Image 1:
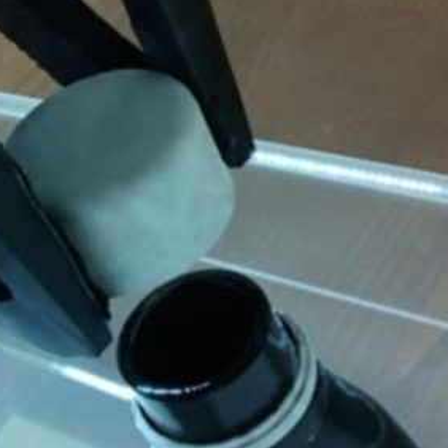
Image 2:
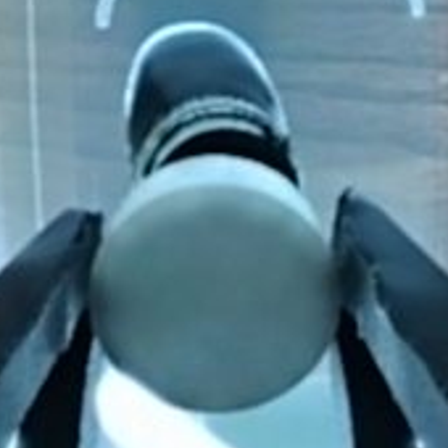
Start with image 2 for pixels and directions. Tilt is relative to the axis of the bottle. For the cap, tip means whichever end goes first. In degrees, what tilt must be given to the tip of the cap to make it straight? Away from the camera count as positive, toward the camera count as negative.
-2°
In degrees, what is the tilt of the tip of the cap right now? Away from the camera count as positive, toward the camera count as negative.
+2°
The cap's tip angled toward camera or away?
away
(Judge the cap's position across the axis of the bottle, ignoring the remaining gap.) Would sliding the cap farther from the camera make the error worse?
Yes
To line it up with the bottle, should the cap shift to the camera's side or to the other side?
the camera's side
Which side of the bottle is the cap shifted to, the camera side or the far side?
The far side, 2.1 mm.
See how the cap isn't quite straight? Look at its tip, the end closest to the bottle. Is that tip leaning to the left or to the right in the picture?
Right
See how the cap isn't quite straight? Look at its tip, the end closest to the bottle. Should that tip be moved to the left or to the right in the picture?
Left
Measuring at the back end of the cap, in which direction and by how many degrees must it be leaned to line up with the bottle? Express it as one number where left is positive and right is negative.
-4°
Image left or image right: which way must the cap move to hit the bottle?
Image right
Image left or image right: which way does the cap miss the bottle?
Image left
